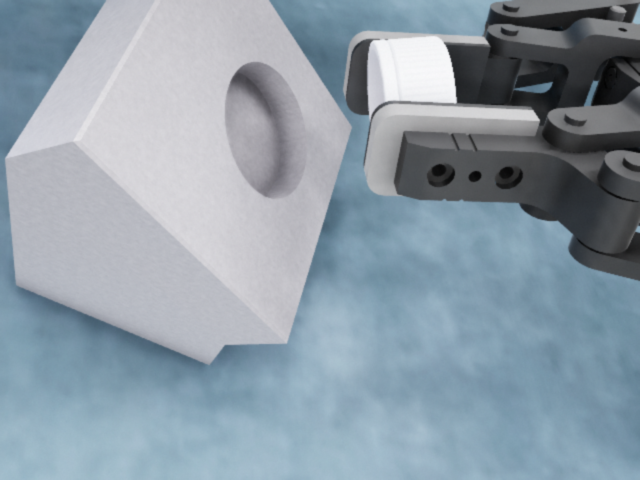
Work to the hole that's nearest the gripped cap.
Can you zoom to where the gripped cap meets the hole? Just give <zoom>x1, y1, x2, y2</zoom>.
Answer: <zoom>160, 0, 510, 350</zoom>
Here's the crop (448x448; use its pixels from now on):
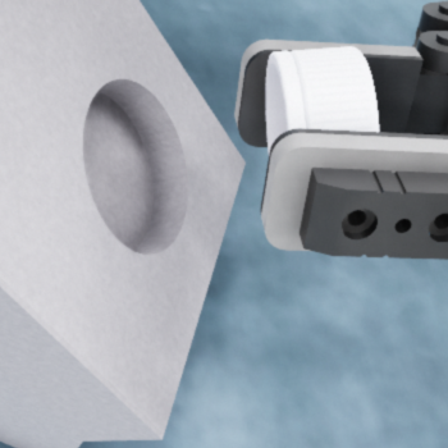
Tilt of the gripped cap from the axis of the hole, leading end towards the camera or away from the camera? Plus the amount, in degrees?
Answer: Towards, 34°
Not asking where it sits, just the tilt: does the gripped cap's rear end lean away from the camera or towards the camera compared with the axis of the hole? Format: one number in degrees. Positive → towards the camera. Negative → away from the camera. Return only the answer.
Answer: -34
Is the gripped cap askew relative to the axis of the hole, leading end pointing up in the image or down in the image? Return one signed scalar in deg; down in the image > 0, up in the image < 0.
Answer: -7
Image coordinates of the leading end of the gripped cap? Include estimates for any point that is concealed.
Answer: (277, 137)
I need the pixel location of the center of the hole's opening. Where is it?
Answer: (139, 167)
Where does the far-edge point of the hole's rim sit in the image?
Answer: (184, 157)
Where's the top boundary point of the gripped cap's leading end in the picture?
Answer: (270, 52)
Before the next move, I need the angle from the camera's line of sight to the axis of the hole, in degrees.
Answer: 56°
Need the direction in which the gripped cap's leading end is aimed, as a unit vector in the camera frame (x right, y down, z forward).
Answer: [-0.99, 0.10, -0.04]
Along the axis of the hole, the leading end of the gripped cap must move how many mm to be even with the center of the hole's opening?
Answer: 34 mm
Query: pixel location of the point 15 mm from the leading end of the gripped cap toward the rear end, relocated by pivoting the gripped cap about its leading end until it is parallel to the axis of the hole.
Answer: (346, 122)
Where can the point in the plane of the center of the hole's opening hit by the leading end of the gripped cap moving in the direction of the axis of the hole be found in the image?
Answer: (139, 167)
